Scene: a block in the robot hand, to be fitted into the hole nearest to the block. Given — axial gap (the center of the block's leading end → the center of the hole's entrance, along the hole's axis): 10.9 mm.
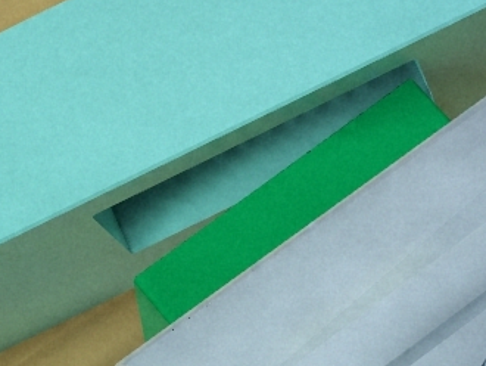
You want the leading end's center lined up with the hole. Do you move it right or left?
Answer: Right
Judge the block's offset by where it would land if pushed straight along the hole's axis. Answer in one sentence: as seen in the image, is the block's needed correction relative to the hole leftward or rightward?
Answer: Its needed correction is rightward.
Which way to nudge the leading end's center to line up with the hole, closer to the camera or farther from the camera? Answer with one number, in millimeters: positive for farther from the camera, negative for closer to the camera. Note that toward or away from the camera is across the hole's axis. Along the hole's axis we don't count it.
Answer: 3.7
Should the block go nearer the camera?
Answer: No
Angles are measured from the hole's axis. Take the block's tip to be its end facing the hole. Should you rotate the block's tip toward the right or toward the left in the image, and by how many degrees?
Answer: Toward the right, 15°
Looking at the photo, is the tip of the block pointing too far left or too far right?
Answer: It's pointing too far left.
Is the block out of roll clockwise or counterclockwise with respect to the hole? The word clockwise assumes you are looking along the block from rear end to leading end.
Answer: Clockwise
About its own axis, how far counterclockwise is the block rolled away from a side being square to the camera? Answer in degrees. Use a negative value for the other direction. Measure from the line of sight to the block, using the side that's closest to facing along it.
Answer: -15
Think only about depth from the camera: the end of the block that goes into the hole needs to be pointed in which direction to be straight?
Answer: Toward the camera
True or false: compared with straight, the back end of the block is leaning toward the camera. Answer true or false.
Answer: true
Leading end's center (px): [276, 212]
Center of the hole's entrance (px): [268, 159]
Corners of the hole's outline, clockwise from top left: [91, 216], [416, 57], [436, 106], [132, 254]
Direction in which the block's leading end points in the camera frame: [-0.61, -0.70, 0.38]
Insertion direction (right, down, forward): [-0.40, -0.87, 0.30]
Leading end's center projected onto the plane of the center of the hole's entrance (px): [252, 160]
